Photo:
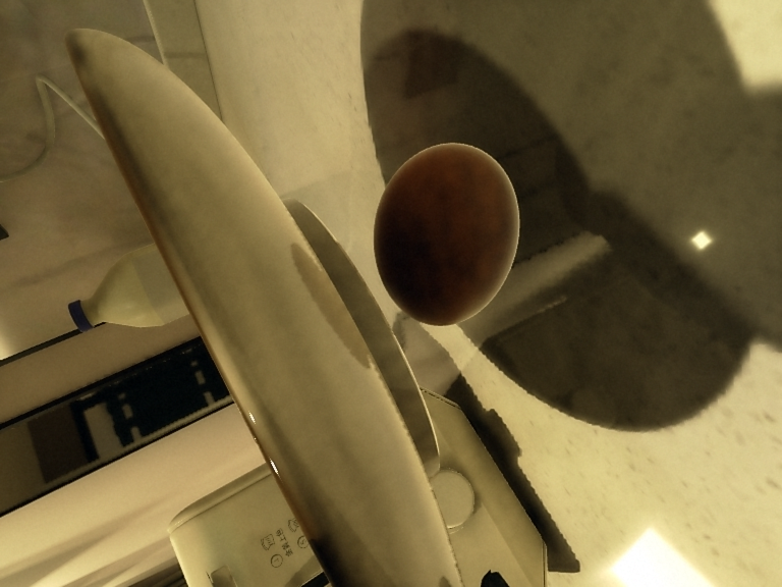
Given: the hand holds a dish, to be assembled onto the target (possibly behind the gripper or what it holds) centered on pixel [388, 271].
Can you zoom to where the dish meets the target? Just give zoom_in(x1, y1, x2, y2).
zoom_in(140, 110, 610, 580)
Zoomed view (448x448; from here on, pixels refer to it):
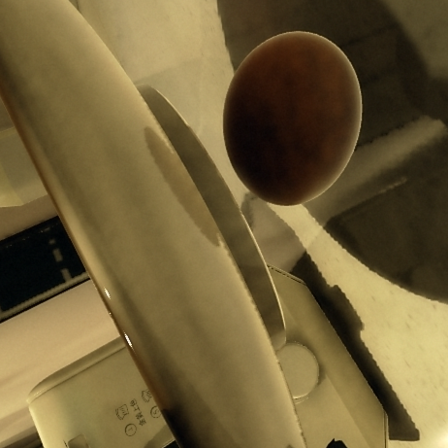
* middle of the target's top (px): [236, 153]
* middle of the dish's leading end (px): [205, 219]
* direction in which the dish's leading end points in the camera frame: [0.85, -0.43, 0.29]
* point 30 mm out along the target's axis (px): [145, 195]
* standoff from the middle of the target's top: 16.4 mm
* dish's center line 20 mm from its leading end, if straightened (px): [144, 249]
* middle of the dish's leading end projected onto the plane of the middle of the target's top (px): [251, 197]

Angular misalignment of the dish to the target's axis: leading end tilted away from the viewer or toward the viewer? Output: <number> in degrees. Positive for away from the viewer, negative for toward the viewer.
-1

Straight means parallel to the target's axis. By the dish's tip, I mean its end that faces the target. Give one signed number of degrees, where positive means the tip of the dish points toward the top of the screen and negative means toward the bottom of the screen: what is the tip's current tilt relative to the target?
2

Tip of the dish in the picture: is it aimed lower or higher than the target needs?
higher

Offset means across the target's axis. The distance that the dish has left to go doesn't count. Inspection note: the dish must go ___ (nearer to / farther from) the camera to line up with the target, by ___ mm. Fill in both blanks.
Nearer to, 4.9 mm
